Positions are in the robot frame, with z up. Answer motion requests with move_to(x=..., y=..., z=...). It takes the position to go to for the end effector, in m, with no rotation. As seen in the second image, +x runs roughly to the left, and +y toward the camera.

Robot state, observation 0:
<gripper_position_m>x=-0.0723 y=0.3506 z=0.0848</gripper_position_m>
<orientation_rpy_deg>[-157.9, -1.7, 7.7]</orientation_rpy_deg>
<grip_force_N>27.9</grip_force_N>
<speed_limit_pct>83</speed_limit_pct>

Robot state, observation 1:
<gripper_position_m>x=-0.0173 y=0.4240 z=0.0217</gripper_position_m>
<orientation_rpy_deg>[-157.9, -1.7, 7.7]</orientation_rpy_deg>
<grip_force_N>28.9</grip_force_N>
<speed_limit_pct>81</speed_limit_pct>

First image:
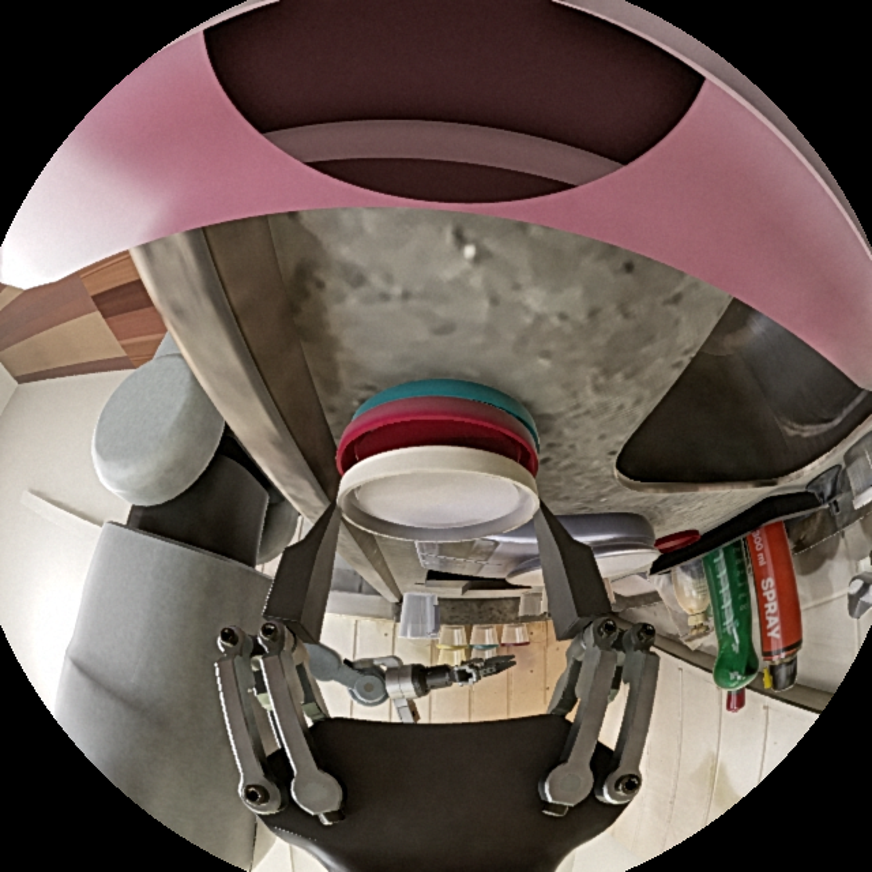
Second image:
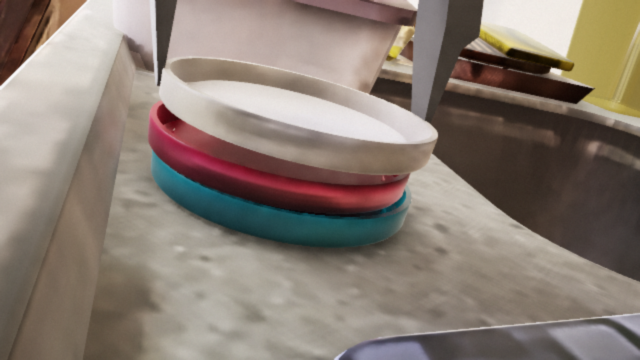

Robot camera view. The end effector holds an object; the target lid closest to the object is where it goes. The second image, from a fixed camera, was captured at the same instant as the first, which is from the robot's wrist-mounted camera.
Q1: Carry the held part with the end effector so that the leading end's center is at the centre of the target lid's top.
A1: move_to(x=-0.0155, y=0.4166, z=0.0163)
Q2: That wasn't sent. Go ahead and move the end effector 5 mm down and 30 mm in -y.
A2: move_to(x=-0.0173, y=0.3940, z=0.0167)
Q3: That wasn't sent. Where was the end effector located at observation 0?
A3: x=-0.0723 y=0.3506 z=0.0848
